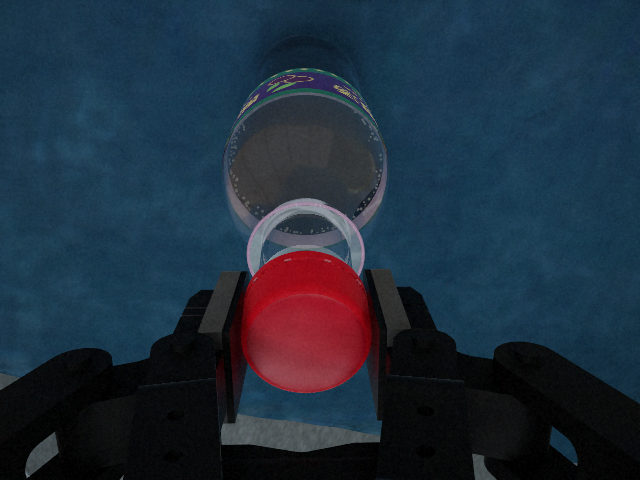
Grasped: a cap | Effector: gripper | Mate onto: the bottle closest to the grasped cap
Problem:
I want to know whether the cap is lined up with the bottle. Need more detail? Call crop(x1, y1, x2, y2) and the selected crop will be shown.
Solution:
crop(190, 170, 380, 360)
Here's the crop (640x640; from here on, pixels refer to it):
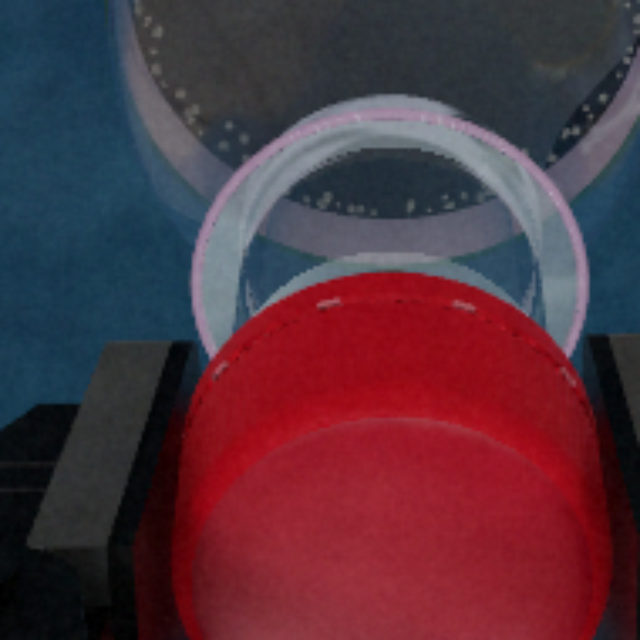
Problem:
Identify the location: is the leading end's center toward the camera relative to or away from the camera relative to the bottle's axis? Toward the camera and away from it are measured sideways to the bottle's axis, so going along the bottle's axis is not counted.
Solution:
Away
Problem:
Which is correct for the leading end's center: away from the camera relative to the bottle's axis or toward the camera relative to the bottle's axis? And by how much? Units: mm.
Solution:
Away, 1.8 mm
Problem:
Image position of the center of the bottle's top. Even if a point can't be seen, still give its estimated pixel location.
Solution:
(390, 395)
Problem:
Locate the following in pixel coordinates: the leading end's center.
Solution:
(390, 454)
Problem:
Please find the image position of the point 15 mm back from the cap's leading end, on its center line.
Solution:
(392, 573)
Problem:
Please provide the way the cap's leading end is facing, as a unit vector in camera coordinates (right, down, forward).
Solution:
[-0.03, -0.44, 0.90]
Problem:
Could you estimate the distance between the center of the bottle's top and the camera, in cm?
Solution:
15.6 cm
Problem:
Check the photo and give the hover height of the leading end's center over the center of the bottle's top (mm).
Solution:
5.3 mm
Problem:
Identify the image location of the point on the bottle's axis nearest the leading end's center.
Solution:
(390, 433)
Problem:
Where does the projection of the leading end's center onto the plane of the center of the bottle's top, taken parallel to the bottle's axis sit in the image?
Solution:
(390, 416)
